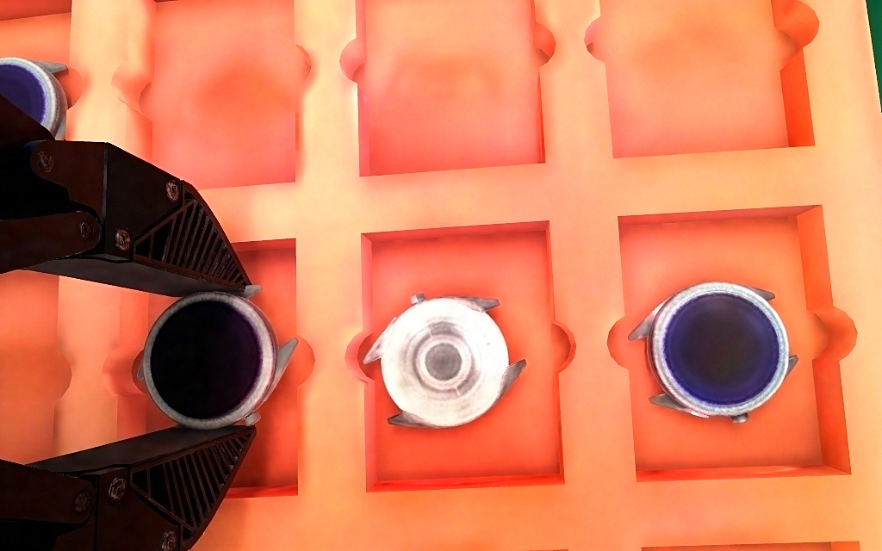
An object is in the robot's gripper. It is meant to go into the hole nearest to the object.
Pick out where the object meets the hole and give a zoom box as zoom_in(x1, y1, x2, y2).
zoom_in(0, 11, 540, 551)
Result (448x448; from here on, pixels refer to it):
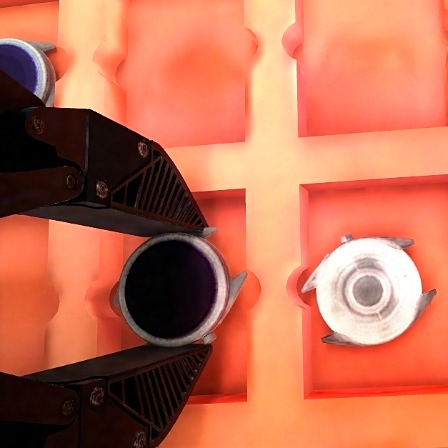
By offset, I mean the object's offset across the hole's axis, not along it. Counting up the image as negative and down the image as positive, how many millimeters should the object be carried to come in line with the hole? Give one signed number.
+2.9 mm
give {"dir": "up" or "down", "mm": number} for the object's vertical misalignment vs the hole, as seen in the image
{"dir": "up", "mm": 2.9}
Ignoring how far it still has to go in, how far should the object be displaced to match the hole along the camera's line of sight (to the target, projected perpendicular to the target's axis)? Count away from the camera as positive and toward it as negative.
+5.4 mm
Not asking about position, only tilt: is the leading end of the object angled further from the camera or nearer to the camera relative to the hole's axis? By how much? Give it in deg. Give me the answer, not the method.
0 degrees
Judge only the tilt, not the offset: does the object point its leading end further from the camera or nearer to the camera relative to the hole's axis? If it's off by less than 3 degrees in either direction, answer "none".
none
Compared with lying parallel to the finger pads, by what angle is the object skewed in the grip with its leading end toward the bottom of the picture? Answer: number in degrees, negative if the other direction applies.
0
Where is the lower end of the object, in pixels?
(183, 288)
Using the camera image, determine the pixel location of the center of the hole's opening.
(171, 296)
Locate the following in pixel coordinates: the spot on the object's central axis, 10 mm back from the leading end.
(170, 288)
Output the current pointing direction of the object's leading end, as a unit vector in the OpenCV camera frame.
[0.09, 0.13, 0.99]
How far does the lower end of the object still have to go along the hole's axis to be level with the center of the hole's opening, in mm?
1.6 mm
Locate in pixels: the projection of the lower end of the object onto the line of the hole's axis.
(169, 297)
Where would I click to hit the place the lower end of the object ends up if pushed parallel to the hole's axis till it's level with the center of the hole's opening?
(185, 288)
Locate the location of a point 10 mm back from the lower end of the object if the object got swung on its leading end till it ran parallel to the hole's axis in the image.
(170, 289)
